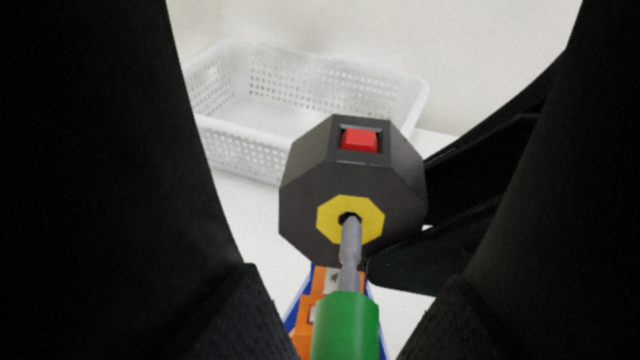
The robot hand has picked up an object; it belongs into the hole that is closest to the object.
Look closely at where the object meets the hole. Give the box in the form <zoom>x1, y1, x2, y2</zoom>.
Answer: <zoom>250, 120, 440, 310</zoom>
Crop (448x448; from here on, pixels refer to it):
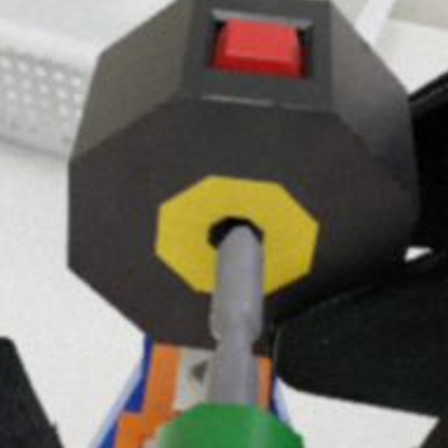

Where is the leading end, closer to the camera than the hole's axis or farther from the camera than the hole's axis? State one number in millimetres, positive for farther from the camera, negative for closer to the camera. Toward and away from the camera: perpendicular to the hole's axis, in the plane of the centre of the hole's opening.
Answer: -10.9

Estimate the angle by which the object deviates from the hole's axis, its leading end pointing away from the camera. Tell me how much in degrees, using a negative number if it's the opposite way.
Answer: 0

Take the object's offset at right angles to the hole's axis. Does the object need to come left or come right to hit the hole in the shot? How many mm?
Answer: Left, 0.7 mm

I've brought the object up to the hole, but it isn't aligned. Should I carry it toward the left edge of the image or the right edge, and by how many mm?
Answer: The left edge, 0.7 mm
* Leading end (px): (241, 233)
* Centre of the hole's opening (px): (235, 238)
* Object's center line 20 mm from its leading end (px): (234, 352)
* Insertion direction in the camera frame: [0.10, -0.61, 0.79]
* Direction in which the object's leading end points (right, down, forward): [0.09, -0.61, 0.79]
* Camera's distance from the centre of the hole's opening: 15.8 cm
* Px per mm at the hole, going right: 7.1
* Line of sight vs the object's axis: 42°
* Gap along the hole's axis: 10.7 mm
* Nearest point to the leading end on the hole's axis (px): (231, 293)
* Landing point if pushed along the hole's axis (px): (245, 179)
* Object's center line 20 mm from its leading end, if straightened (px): (233, 352)
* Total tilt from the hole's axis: 1°
